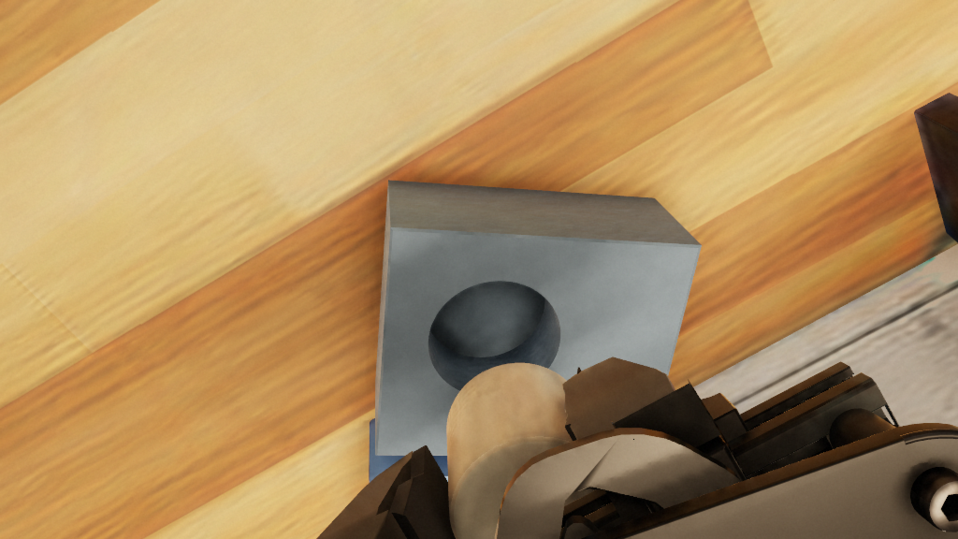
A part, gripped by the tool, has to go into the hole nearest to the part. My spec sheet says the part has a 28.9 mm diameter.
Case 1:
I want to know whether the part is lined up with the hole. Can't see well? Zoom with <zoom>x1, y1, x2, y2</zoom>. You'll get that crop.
<zoom>290, 189, 640, 539</zoom>
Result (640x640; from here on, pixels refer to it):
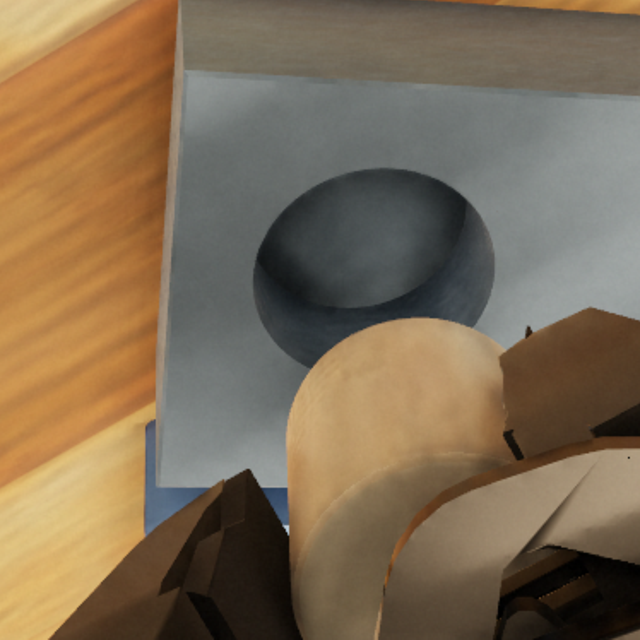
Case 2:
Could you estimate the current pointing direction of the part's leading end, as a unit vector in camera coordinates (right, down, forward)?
[-0.06, -0.29, 0.95]
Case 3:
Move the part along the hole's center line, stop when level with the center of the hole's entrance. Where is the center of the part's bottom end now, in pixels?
(378, 305)
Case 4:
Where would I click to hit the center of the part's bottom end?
(413, 430)
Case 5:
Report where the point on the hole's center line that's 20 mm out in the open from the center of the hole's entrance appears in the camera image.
(399, 365)
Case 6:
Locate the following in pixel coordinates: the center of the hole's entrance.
(375, 278)
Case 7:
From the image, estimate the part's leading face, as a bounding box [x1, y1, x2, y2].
[286, 313, 538, 540]
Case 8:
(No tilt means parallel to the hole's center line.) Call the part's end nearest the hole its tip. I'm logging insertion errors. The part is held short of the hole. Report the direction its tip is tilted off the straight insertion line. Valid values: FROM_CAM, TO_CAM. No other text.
FROM_CAM
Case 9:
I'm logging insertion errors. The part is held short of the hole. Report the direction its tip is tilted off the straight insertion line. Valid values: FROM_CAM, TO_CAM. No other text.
FROM_CAM
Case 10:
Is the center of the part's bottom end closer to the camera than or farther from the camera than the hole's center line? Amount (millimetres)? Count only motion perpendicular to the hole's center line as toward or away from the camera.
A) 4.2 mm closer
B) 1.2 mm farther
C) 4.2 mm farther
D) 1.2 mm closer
C
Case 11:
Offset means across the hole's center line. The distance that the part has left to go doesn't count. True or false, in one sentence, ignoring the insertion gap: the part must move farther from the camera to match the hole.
False, it must not move farther from the camera.
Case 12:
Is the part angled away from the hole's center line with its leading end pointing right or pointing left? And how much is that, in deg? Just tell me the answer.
Right, 2°
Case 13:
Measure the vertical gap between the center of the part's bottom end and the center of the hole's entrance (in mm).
26.8 mm
